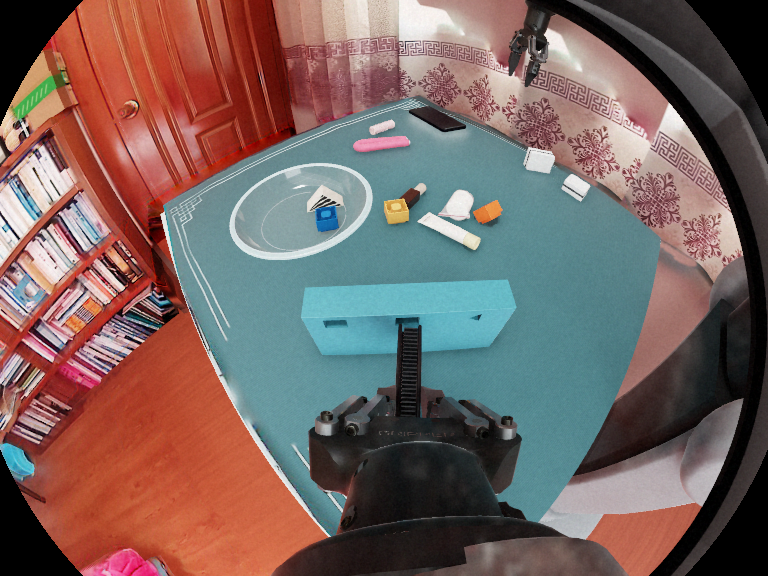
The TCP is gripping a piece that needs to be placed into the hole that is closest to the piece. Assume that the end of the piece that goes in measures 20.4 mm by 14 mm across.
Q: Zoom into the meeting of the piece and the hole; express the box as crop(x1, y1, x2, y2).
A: crop(360, 280, 470, 390)
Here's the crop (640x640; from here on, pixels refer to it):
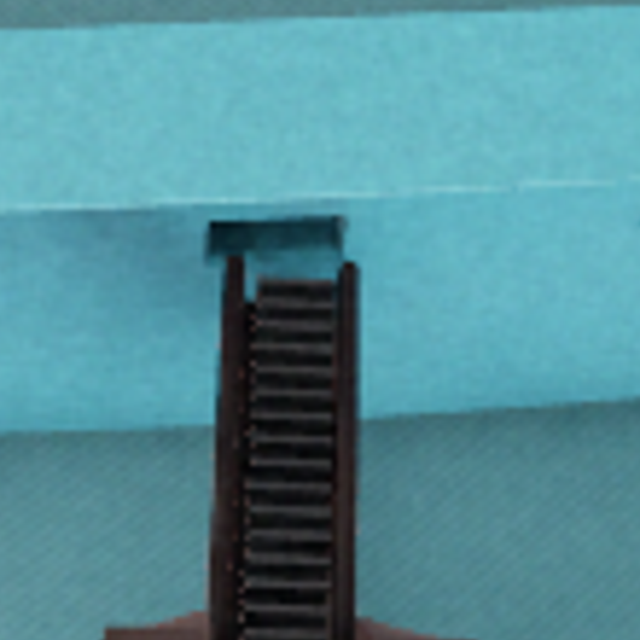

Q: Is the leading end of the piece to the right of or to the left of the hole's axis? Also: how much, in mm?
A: 1.6 mm right

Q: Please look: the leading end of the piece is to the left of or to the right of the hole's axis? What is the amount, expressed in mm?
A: 1.6 mm right

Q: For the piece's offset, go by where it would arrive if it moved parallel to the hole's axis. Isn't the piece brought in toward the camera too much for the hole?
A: No

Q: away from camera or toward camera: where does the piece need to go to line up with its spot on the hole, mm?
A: toward camera, 4.0 mm

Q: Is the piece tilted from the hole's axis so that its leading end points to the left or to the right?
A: Right

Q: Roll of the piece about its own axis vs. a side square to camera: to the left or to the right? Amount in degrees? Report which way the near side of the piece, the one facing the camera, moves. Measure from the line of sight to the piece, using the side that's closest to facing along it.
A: 4° right

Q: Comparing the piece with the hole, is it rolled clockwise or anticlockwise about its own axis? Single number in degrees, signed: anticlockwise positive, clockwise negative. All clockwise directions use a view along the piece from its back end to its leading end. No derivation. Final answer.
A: -1

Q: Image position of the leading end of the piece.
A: (289, 276)

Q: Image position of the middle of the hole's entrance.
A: (275, 241)

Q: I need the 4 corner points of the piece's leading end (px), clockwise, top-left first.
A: (224, 251), (360, 258), (350, 299), (220, 292)

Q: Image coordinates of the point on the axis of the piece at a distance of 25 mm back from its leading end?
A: (285, 427)

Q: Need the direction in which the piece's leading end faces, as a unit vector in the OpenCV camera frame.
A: [0.07, -0.83, 0.56]

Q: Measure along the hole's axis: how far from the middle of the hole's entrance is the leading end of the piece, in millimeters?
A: 4.0 mm

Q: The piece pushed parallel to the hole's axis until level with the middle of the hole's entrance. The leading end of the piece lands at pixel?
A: (287, 252)
